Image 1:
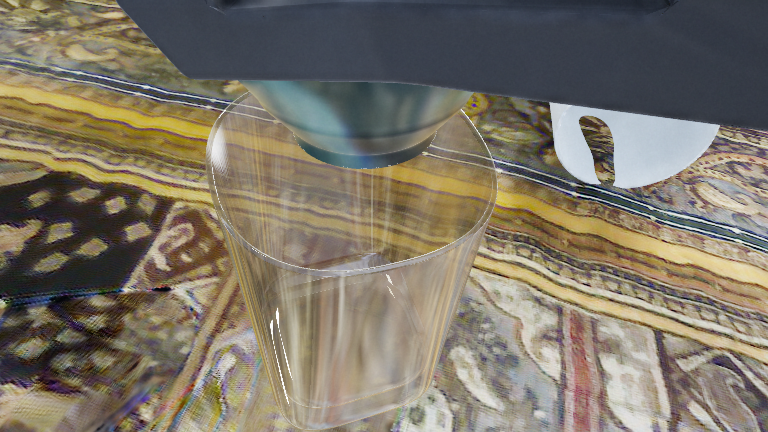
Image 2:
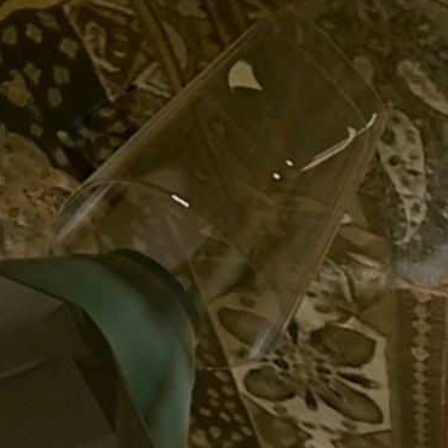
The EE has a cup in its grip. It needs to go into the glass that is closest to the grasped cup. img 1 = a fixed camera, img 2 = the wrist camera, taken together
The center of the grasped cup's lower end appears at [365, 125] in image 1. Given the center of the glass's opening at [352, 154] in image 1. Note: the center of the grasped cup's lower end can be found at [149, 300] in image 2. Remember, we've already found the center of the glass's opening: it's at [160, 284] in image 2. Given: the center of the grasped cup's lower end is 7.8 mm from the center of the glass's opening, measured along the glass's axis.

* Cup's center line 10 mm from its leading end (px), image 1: [364, 86]
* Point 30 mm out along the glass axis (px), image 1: [356, 43]
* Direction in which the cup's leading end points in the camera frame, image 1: [-0.01, 0.73, 0.68]
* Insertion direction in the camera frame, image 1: [-0.07, 0.64, 0.77]
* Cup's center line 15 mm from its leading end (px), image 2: [111, 337]
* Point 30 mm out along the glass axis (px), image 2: [98, 368]
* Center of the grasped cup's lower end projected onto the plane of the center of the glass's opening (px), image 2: [164, 280]
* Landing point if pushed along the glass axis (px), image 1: [363, 150]

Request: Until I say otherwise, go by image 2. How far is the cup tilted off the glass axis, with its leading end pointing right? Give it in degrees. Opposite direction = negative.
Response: 8

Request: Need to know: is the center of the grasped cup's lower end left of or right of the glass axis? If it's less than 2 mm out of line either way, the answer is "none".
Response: none

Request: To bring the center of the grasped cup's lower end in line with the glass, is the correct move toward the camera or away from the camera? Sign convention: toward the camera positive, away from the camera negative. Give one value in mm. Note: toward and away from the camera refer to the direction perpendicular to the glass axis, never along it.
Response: -3

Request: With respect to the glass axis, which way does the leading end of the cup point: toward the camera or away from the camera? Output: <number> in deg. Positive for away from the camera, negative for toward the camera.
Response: 1

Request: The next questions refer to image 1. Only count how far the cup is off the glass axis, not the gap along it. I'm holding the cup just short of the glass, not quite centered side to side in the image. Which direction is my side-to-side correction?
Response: Leftward.
